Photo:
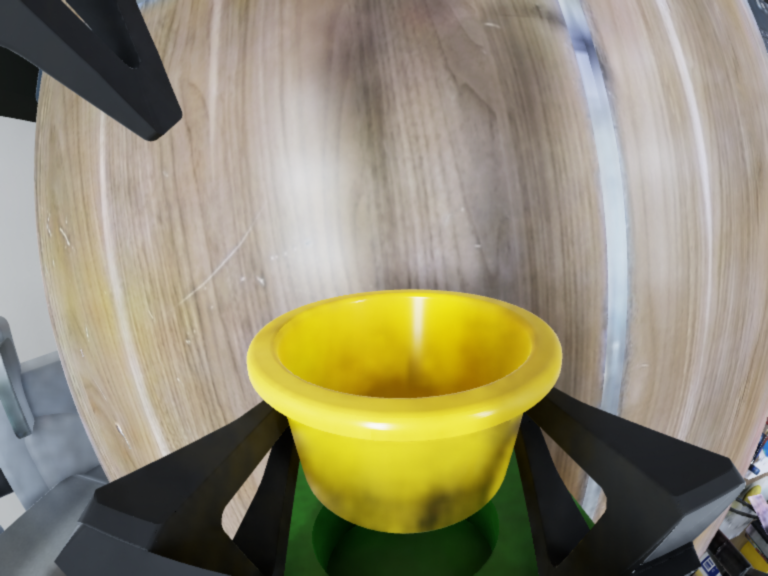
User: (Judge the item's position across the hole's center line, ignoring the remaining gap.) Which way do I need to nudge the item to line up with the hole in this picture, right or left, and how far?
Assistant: Left, 3 mm
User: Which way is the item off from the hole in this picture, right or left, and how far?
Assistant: Right, 3 mm
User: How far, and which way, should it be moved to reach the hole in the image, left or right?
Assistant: 3 mm left
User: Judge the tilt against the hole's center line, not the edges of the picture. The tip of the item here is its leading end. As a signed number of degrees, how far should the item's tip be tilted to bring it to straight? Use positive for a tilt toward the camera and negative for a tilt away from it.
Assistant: +5°
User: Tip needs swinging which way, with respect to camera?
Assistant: Toward the camera.
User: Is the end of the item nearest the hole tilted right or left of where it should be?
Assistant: left
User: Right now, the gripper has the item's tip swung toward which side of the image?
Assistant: Left
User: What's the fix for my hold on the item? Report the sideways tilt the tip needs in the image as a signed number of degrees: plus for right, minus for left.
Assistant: 4°
